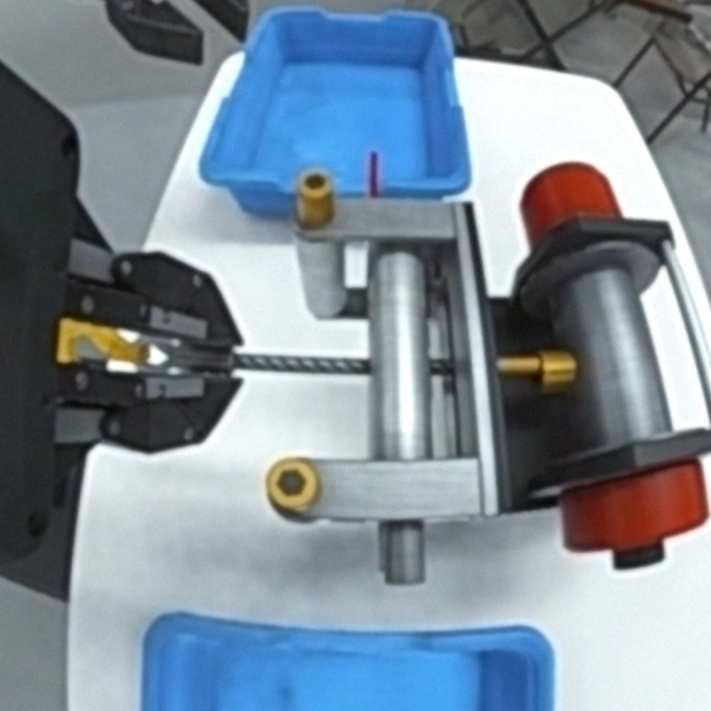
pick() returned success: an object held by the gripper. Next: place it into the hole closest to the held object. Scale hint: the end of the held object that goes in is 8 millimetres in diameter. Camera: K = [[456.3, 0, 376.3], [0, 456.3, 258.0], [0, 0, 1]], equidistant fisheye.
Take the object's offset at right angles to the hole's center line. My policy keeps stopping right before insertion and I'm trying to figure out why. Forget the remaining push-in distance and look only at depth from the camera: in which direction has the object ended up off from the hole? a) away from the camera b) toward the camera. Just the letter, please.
b

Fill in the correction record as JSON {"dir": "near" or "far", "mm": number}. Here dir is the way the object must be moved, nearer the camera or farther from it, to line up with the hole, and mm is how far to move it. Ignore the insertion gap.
{"dir": "far", "mm": 4.3}

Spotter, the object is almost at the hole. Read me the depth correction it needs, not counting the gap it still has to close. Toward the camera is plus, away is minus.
-4.3 mm

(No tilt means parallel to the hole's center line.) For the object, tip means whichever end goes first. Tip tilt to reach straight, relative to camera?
3° toward the camera.

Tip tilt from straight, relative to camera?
3° away from the camera.

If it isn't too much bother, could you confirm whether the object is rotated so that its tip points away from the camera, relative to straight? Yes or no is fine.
Yes

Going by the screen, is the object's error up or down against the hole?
The error is up on the screen.

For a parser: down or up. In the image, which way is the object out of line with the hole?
up
